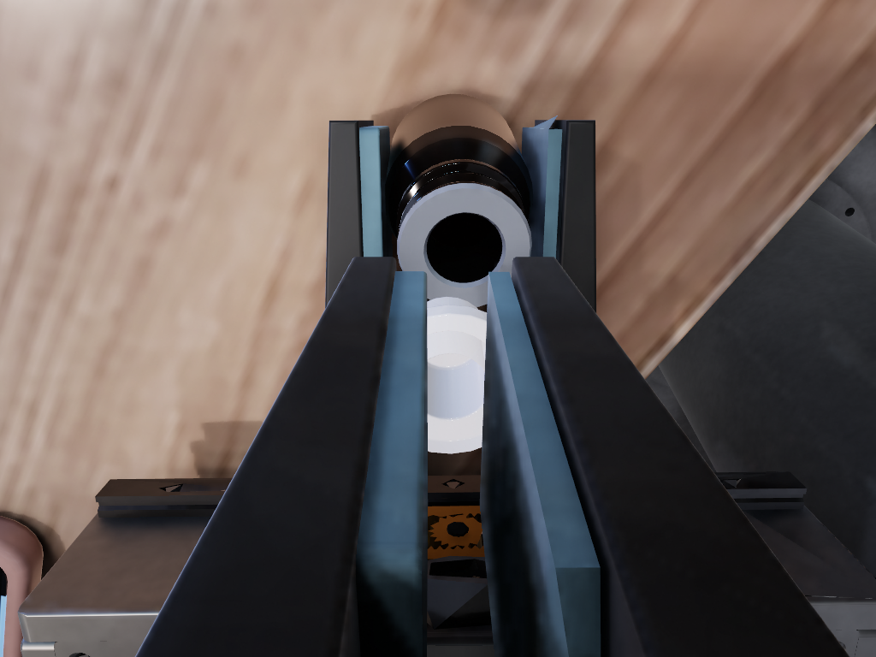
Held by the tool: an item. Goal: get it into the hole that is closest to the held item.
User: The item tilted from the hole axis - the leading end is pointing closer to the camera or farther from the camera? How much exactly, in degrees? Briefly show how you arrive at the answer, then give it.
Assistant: If it were straight, the item would be seen about 31° from end-on
It's seen about 27° from end-on
Its rear end leans 31 - 27 = 4° closer to the camera, so its leading end points farther from the camera
Answer: farther, 4°

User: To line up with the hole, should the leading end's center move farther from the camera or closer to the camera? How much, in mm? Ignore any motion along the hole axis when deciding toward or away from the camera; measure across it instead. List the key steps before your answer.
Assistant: Leading end at (447, 334), hole at (464, 251)
Gap along the axis ≈ 17.6 mm
Pushed straight in, it lands at (443, 271)
Its miss has a component of 17.7 px farther from the camera
Scale that way ≈ 6.42 px/mm
Offset = 17.7 / 6.42 = 2.8 mm
Answer: closer, 2.8 mm
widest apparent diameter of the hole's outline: 78 px
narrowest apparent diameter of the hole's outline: 71 px
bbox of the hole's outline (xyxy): [425, 214, 503, 286]
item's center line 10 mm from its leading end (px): (449, 376)
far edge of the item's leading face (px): (450, 370)
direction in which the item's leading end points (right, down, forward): [-0.01, -0.44, 0.90]
